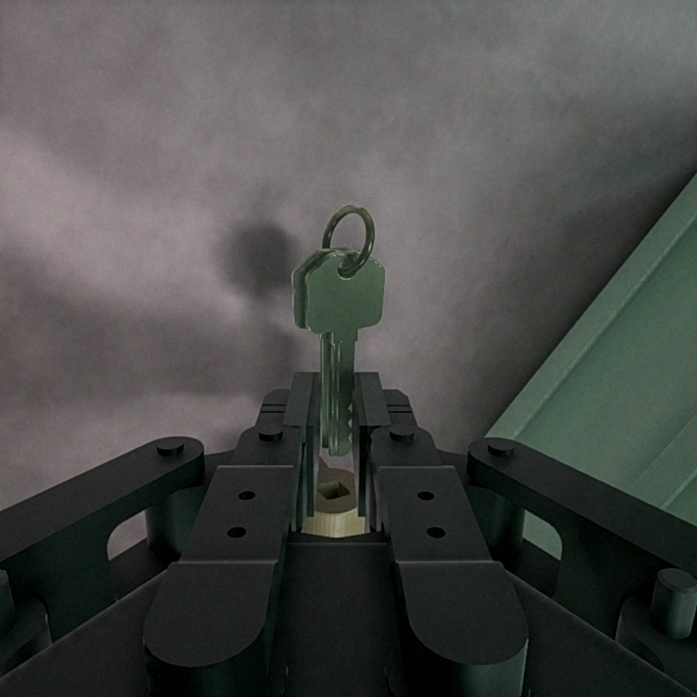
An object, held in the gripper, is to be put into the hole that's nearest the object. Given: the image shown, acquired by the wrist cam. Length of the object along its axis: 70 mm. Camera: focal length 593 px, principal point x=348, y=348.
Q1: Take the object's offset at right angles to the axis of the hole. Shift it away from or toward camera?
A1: Toward

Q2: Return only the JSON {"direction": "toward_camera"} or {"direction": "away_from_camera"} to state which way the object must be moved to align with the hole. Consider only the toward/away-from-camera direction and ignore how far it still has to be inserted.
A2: {"direction": "toward_camera"}
